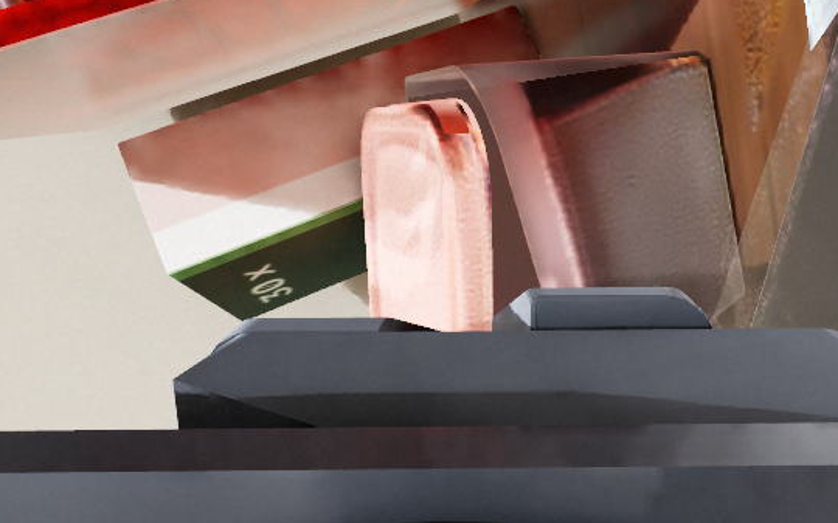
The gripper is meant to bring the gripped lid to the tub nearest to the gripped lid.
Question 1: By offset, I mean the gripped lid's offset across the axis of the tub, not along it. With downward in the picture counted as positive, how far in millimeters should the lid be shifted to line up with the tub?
-7.1 mm
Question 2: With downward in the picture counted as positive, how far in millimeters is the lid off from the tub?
+7.1 mm
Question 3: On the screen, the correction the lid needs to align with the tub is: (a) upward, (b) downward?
(a) upward
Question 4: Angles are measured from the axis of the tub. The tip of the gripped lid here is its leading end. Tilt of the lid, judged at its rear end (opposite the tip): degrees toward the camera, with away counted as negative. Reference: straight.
10°
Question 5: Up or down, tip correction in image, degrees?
Up 16°
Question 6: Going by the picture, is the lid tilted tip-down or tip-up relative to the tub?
tip-down
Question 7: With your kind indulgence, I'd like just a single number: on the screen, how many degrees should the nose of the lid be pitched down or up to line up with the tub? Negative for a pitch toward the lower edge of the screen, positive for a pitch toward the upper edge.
+16°
